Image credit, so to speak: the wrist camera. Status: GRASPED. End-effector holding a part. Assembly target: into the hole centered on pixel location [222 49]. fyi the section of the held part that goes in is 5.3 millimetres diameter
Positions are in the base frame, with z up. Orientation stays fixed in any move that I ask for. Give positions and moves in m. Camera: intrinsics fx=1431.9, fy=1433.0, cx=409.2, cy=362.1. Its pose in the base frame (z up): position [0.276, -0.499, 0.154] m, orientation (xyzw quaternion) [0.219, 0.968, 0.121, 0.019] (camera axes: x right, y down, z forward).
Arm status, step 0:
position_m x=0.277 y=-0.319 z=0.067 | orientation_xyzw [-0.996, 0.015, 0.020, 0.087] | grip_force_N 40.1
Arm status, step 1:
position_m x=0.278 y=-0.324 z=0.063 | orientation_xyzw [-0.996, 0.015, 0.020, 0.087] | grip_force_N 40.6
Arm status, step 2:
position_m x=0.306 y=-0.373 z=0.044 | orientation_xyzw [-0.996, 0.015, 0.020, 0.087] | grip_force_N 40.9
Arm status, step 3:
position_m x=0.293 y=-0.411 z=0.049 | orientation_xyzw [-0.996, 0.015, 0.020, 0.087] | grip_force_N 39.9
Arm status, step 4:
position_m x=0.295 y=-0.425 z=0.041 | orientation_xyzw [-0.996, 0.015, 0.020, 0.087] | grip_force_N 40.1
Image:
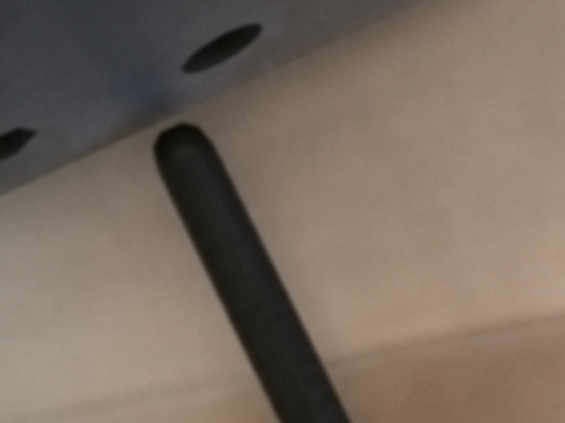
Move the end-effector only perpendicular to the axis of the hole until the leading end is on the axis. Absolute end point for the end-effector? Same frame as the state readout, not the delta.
x=0.288 y=-0.427 z=0.046
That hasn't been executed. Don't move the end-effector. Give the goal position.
x=0.295 y=-0.425 z=0.041
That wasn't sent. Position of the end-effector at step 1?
x=0.278 y=-0.324 z=0.063
